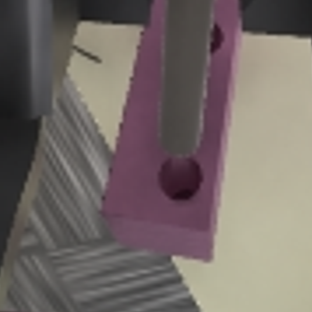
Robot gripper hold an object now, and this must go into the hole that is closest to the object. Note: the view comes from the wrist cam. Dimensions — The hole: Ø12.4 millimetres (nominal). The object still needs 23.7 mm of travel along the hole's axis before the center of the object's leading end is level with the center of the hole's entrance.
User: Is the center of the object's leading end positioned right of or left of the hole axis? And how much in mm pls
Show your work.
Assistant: Leading end at (179, 141), hole at (180, 177)
Gap along the axis ≈ 23.7 mm
Pushed straight in, it lands at (183, 167)
Its miss has a component of 4.8 px right
Scale that way ≈ 3.52 px/mm
Offset = 4.8 / 3.52 = 1.4 mm
So: right, 1.4 mm
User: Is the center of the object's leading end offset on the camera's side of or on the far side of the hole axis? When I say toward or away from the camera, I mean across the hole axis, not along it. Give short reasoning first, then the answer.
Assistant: Leading end at (179, 141), hole at (180, 177)
Gap along the axis ≈ 23.7 mm
Pushed straight in, it lands at (183, 167)
Its miss has a component of 8.7 px away from the camera
Scale that way ≈ 3.68 px/mm
Offset = 8.7 / 3.68 = 2.4 mm
So: far side
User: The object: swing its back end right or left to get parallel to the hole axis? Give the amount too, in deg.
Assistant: left, 9°
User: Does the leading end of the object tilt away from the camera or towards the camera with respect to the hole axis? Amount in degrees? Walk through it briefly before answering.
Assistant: Leading end at (179, 141)
30 mm back along its center line: (185, 58)
If it were straight, that would be at (171, 98)
The difference has a component of 40.1 px away from the camera
At about 4.2 px/mm, that's 40.1 / 4.2 = 9.5 mm
Its back end leans asin(9.5 / 30) = 18° that way, so its leading end points towards the camera
So: towards, 18°
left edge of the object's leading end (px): (158, 143)
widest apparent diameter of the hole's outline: 47 px
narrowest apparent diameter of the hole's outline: 44 px
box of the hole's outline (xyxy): [158, 154, 202, 201]
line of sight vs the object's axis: 37°
